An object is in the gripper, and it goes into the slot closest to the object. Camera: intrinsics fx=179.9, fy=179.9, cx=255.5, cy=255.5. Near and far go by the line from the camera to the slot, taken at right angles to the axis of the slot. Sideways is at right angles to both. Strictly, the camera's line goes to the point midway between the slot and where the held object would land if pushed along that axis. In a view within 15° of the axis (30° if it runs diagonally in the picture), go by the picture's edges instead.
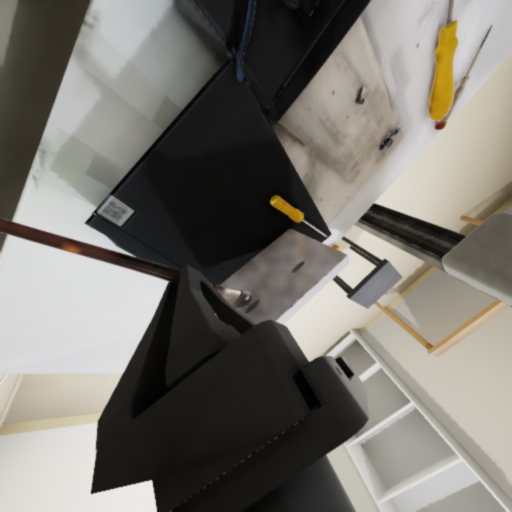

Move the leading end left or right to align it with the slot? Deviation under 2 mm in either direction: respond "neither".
neither
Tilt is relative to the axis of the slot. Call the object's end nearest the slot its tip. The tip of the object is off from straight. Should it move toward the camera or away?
toward
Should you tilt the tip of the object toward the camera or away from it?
toward
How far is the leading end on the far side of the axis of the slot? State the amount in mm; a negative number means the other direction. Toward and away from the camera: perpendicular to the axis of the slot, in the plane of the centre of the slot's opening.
-1.9
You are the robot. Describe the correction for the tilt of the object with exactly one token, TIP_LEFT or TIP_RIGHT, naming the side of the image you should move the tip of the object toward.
TIP_LEFT
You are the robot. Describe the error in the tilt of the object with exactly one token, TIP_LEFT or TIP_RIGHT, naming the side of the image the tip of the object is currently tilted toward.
TIP_RIGHT
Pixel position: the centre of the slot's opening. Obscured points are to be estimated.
(252, 306)
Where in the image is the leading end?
(250, 302)
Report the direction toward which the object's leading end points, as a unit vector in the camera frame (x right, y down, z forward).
[0.43, 0.37, 0.82]
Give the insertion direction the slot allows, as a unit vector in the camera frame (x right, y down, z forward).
[0.39, 0.67, 0.63]
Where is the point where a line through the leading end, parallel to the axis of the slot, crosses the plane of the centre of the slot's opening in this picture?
(253, 307)
